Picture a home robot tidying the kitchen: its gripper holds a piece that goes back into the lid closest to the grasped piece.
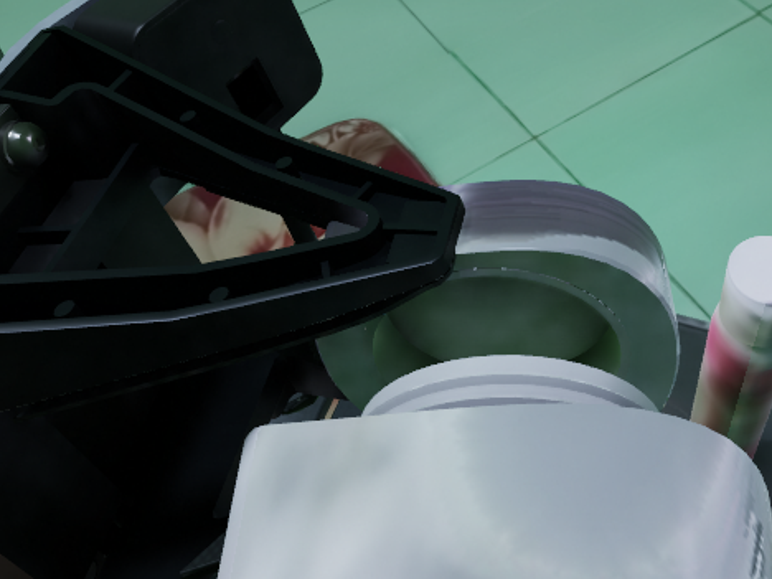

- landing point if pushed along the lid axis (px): [517, 277]

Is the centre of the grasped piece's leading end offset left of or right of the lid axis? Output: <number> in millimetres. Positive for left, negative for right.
-2.5

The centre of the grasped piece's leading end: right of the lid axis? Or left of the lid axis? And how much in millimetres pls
2.5 mm right

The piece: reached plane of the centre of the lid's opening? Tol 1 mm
no
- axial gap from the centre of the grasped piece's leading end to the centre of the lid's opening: 25.0 mm

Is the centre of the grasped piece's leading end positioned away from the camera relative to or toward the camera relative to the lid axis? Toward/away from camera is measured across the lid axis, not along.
toward

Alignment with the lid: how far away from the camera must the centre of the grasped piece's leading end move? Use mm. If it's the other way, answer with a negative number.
19.1

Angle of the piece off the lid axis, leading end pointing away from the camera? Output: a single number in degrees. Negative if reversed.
-3

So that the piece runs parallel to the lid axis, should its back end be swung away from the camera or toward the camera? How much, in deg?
3° toward
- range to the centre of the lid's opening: 13.7 cm
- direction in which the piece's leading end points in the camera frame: [0.01, -0.72, 0.70]
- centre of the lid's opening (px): [496, 359]
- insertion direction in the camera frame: [0.03, -0.68, 0.73]
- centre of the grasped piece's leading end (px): [511, 439]
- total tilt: 3°
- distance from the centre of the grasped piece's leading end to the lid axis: 19.2 mm
